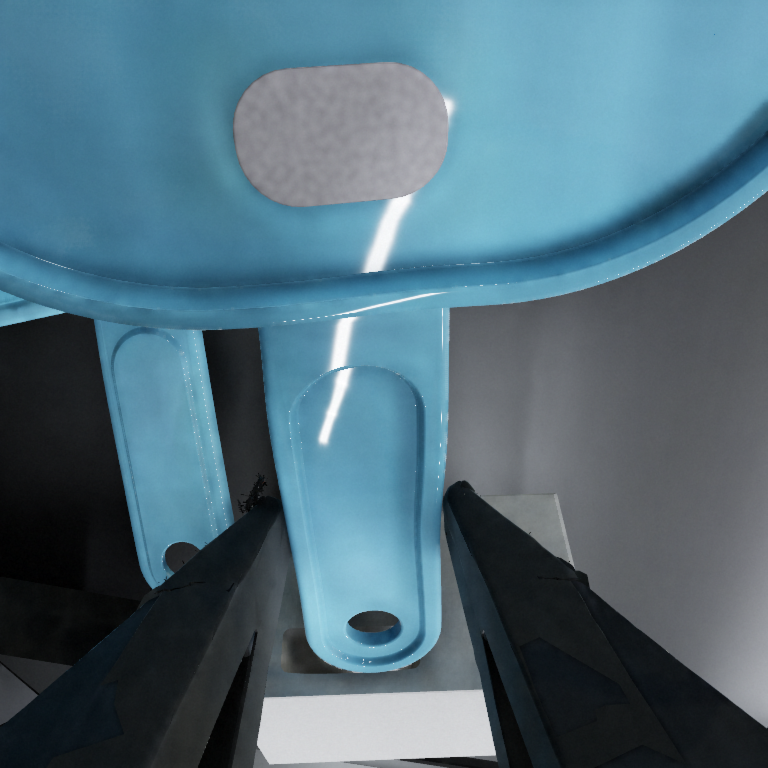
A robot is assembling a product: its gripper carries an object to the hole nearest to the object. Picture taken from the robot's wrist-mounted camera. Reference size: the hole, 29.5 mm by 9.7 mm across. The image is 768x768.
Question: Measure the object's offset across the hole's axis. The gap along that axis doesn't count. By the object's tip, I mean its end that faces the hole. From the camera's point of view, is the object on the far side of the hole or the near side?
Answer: The near side

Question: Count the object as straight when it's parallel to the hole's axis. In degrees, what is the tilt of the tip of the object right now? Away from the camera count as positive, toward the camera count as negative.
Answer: -14°

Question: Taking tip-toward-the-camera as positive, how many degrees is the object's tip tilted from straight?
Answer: 14 degrees

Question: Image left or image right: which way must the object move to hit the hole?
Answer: Image left

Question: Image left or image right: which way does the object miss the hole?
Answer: Image right

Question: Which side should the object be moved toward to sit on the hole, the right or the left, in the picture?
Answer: left
